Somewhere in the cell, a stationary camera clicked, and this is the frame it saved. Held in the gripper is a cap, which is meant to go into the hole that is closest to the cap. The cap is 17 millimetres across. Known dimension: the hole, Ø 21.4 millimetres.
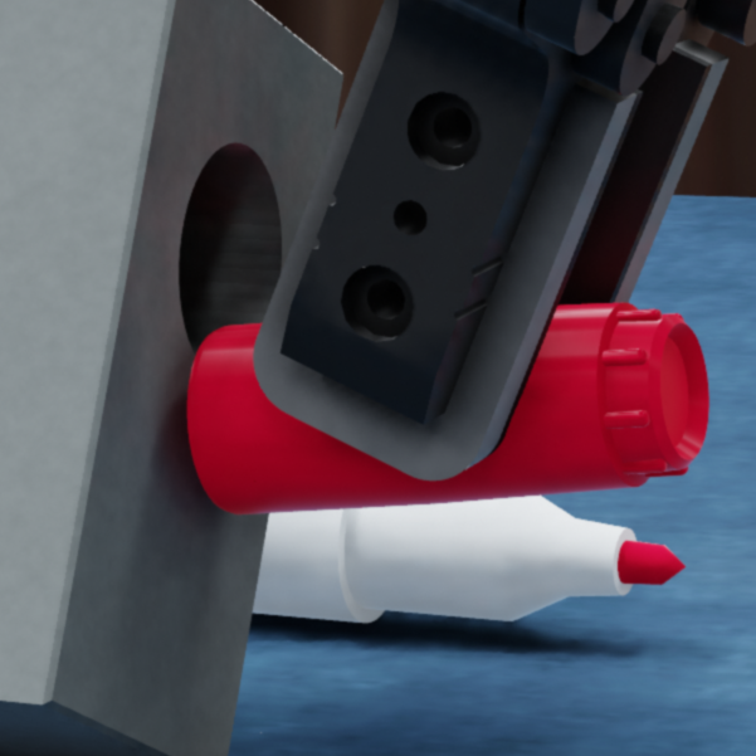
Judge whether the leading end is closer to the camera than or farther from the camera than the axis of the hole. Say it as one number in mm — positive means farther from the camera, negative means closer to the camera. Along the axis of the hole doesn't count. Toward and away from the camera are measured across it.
-5.1
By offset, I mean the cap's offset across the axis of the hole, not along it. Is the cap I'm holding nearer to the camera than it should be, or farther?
It's nearer than it should be.
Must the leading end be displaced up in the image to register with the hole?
Yes
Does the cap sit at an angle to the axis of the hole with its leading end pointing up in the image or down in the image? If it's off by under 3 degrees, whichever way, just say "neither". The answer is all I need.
Down
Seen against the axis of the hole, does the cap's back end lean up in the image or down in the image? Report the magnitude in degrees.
7.1 degrees up
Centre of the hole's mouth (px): [231, 260]
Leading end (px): [227, 420]
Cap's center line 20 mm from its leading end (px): [431, 407]
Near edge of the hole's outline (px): [179, 255]
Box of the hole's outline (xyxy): [178, 143, 281, 378]
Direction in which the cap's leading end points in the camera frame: [-0.91, 0.05, 0.42]
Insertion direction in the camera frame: [-0.90, -0.07, 0.42]
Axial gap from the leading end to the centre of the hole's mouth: 3.1 mm
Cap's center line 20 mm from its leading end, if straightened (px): [431, 435]
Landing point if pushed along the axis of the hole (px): [196, 418]
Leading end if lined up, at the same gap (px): [262, 262]
